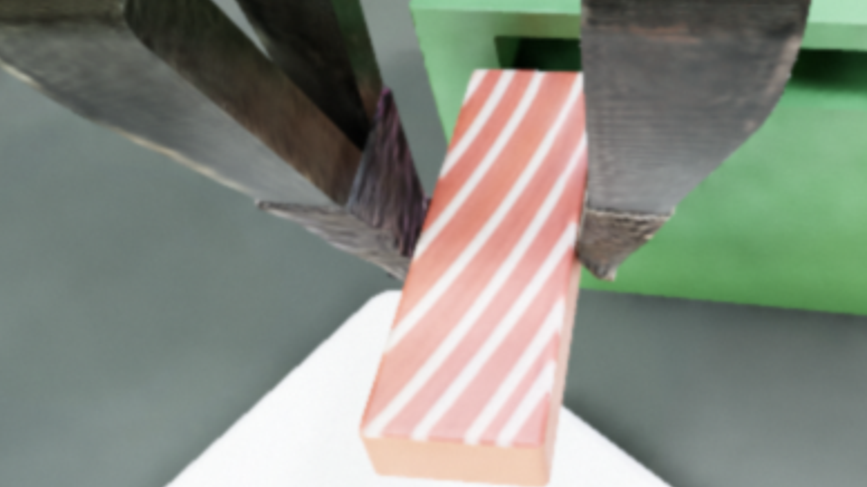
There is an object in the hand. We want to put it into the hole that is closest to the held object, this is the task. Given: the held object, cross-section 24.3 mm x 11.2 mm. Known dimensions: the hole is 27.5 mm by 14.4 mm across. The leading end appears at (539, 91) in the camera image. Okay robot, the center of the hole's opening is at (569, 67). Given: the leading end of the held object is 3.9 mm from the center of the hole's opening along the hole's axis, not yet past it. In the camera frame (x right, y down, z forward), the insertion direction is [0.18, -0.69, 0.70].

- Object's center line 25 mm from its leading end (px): (517, 186)
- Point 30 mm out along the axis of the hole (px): (536, 187)
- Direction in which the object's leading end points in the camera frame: [0.12, -0.66, 0.75]
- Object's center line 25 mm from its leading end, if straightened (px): (509, 191)
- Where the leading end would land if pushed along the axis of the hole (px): (543, 78)
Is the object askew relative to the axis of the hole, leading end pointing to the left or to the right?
Left
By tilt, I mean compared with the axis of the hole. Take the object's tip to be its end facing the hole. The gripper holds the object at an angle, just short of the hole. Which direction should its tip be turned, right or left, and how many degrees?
Right, 3 degrees
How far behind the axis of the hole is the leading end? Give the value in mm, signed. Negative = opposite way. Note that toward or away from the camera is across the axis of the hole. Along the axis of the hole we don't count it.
4.5
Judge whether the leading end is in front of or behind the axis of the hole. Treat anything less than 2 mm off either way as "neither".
Behind
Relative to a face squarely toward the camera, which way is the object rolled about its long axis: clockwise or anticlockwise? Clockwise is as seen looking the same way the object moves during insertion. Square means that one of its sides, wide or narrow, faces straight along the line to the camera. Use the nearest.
Anticlockwise
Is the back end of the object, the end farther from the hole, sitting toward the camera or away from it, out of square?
Toward the camera
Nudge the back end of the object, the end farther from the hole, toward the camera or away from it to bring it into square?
Away from it
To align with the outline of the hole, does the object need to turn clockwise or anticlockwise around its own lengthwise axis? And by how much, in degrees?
Anticlockwise, 2°
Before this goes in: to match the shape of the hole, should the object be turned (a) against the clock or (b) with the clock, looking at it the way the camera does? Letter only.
a
